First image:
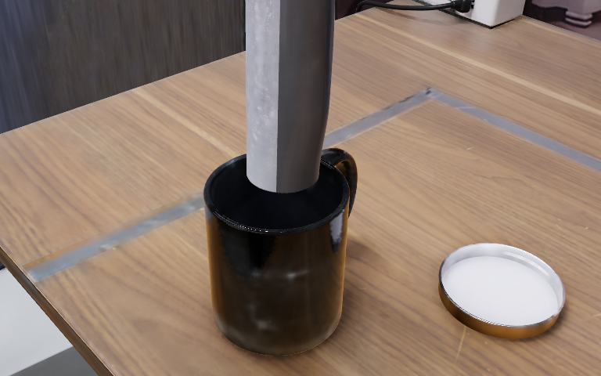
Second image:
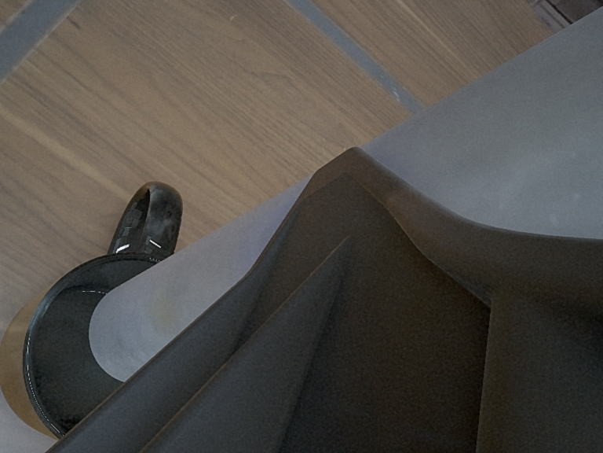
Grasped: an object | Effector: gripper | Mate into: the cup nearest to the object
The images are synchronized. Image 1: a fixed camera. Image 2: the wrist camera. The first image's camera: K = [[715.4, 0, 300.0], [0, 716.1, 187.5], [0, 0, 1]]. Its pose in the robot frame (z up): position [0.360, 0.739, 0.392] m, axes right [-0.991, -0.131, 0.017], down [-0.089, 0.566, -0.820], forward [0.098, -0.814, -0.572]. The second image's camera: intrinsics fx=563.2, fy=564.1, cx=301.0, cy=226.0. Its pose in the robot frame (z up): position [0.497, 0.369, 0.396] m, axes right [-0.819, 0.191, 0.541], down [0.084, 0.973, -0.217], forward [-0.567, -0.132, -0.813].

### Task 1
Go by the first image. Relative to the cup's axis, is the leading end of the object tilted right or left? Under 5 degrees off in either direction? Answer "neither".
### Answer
neither

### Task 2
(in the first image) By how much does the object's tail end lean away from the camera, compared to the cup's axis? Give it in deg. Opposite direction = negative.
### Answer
1.6

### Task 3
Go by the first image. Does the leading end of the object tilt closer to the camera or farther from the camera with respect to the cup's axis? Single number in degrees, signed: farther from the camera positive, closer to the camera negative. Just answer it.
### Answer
-1.6

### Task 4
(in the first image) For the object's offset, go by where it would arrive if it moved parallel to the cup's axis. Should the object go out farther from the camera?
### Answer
No
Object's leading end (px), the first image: (282, 174)
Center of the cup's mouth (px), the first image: (276, 187)
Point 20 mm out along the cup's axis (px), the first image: (276, 160)
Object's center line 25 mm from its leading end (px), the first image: (283, 139)
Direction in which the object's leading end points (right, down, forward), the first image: [-0.04, 0.84, 0.55]
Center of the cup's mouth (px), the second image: (134, 350)
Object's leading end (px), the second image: (140, 331)
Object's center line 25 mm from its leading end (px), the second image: (160, 325)
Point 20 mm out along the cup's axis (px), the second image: (149, 349)
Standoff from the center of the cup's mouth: 4.8 mm
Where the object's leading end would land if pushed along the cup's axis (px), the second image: (137, 332)
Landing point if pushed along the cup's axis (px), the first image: (282, 180)
